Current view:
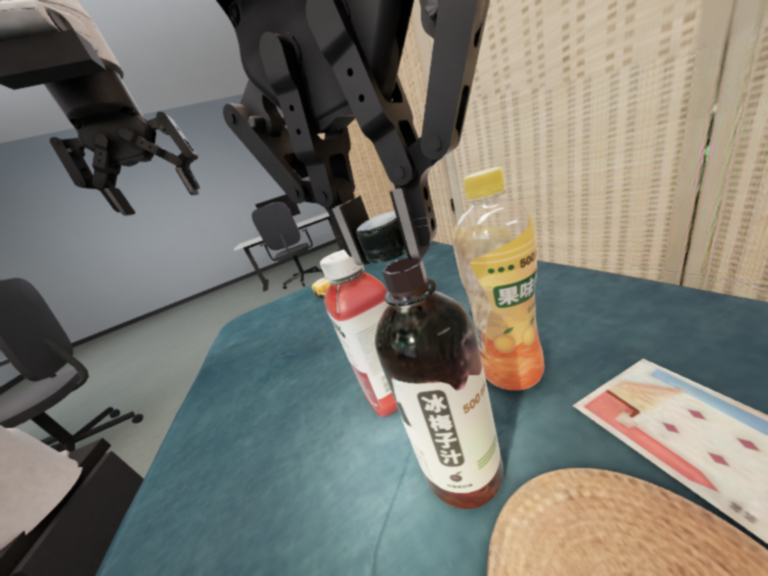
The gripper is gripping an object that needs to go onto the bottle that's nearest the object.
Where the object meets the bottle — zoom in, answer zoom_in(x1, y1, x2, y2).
zoom_in(350, 210, 450, 310)
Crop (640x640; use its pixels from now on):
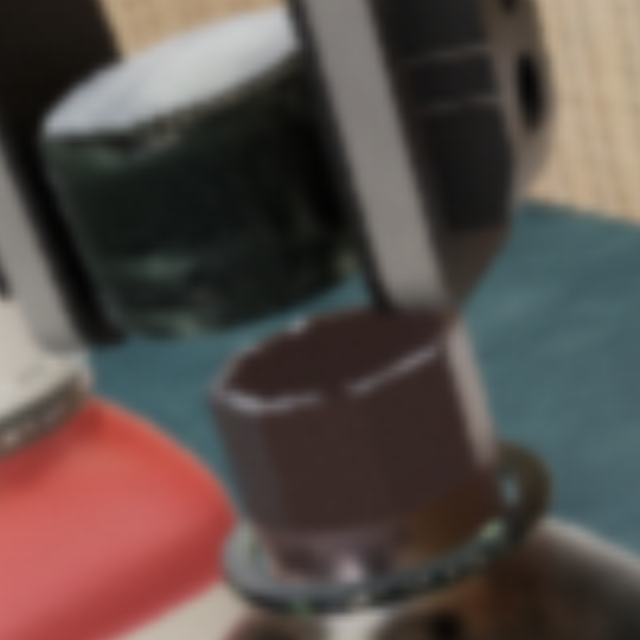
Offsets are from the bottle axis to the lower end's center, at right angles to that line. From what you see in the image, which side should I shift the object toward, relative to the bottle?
The right
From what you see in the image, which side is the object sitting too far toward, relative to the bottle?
The left
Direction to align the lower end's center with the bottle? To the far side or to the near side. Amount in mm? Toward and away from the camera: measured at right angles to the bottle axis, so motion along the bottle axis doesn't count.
Near side, 7 mm
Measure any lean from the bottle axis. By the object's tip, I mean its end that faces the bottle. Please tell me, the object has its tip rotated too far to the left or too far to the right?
Too far to the right.
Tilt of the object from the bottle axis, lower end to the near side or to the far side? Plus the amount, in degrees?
Far side, 6 degrees
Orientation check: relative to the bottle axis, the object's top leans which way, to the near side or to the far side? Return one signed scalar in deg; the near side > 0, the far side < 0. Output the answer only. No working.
6
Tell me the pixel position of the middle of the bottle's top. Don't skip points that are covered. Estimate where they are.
(332, 351)
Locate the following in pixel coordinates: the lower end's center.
(256, 258)
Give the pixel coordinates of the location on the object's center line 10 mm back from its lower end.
(219, 160)
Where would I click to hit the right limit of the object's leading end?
(406, 202)
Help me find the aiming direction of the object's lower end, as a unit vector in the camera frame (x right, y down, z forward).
[0.34, 0.81, 0.48]
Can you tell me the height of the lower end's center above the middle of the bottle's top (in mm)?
8 mm
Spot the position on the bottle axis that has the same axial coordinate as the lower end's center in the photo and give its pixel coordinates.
(307, 264)
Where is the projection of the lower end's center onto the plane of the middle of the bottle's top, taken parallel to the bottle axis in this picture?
(282, 341)
